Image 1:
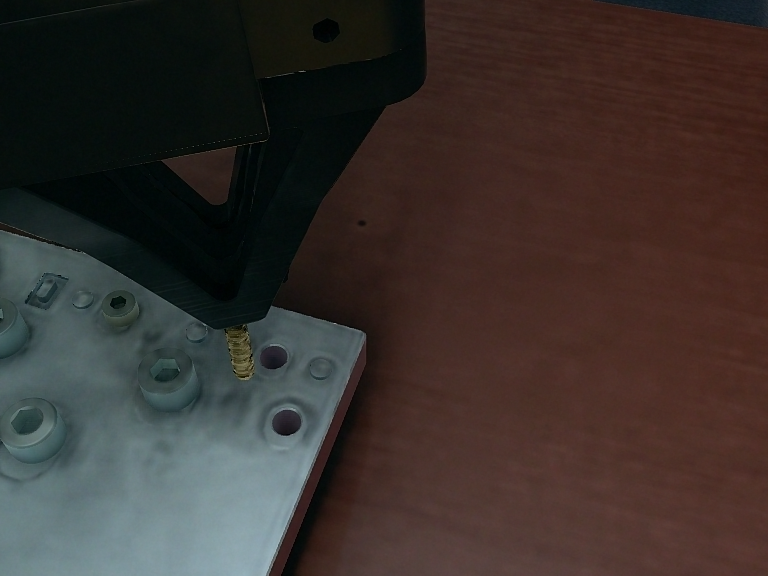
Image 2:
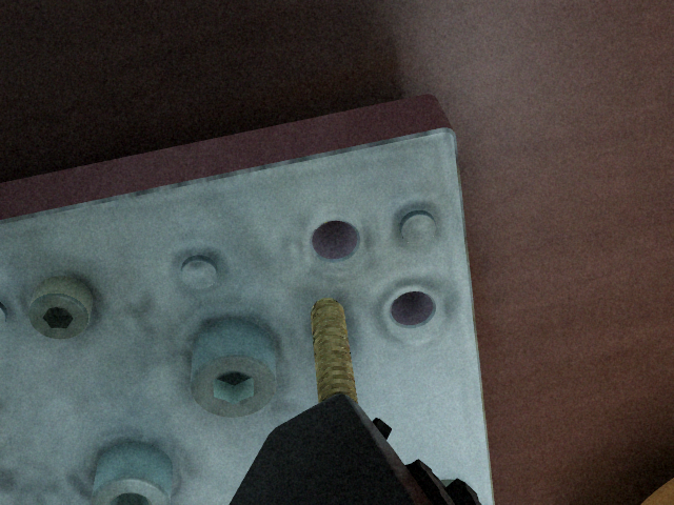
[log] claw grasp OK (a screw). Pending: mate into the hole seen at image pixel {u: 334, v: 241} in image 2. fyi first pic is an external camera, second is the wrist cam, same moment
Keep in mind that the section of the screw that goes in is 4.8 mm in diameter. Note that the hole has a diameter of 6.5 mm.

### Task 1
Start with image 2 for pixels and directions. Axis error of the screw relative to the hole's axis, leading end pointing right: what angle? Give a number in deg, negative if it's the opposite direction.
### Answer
0.8

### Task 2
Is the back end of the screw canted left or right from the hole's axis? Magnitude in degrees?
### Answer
left, 0.8°

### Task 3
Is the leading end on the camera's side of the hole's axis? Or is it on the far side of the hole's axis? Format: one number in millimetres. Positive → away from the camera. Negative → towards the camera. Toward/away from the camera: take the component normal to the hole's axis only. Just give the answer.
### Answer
8.7

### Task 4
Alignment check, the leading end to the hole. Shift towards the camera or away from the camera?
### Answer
towards

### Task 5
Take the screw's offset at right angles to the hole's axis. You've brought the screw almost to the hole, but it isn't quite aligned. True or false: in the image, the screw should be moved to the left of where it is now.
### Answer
False

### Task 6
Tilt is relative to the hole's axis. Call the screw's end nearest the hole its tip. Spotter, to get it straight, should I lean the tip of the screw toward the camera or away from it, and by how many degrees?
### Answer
Toward the camera, 1.8°

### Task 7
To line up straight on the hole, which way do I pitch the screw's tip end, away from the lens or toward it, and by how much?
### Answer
Toward the lens, 1.8°

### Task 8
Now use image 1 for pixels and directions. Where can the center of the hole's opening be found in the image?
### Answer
(273, 356)

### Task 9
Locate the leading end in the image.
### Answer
(245, 374)

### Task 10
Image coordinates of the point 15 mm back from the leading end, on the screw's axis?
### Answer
(237, 335)

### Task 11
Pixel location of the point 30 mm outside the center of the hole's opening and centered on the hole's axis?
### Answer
(261, 278)

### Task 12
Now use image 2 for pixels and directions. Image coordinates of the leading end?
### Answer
(327, 307)

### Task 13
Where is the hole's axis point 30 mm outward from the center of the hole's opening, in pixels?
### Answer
(361, 387)

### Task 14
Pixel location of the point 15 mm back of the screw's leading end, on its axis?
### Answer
(335, 375)

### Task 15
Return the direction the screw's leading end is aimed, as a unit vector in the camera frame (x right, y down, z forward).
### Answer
[-0.08, -0.53, 0.84]

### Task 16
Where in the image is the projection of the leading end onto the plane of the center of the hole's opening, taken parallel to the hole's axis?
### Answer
(324, 292)

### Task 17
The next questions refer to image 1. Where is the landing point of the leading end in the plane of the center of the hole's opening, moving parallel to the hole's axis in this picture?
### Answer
(247, 382)

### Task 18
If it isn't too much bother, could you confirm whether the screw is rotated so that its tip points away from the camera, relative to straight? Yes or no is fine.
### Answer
No

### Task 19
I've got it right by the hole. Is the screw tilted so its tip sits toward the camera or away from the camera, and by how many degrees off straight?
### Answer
Tip toward the camera, 2.0°
